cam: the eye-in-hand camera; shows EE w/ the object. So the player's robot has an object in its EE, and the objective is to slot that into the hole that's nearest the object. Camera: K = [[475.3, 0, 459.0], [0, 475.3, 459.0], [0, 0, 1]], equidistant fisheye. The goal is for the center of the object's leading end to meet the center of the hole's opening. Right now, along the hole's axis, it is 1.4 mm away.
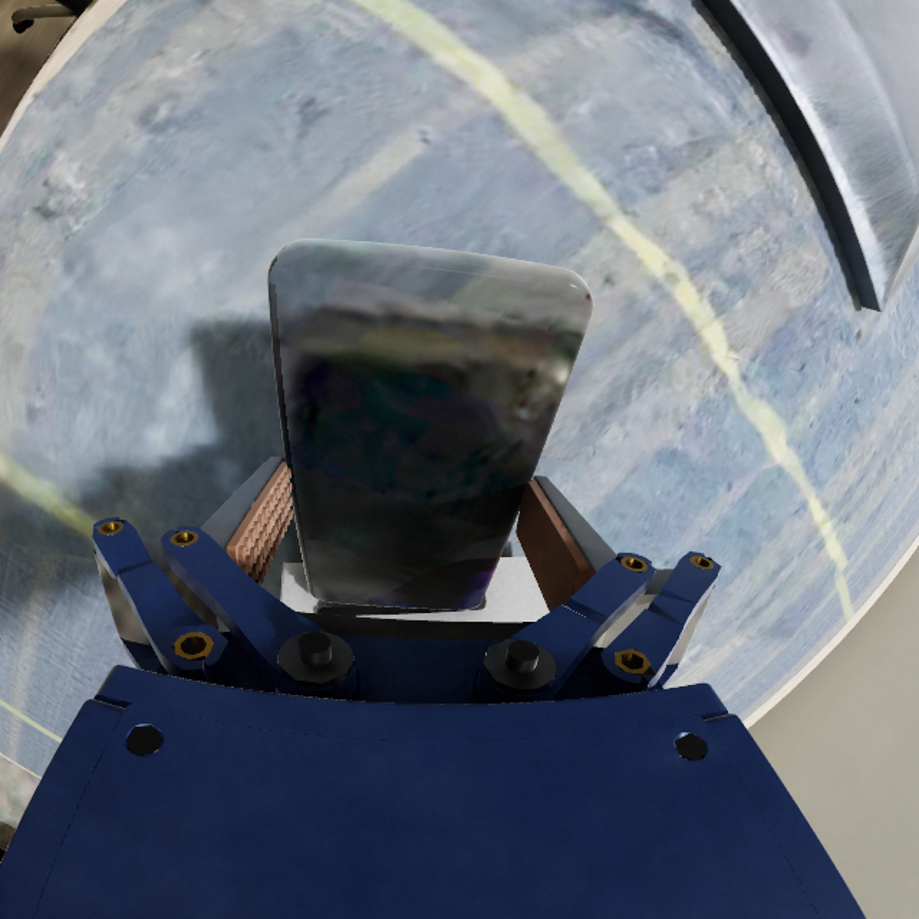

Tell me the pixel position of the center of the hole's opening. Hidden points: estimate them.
(399, 601)
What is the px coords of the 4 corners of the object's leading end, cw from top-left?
(320, 586), (470, 595), (471, 611), (318, 602)
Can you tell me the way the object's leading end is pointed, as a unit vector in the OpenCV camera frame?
[-0.15, 0.70, 0.70]
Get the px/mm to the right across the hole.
2.2
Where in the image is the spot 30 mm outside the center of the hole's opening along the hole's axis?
(403, 572)
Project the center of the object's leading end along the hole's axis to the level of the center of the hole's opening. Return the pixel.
(395, 601)
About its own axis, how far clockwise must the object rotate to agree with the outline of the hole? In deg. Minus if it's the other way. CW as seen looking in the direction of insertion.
-6
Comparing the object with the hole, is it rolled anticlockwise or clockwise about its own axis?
Clockwise
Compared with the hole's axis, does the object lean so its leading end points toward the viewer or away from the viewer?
Toward
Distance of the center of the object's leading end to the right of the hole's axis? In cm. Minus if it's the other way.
-0.21
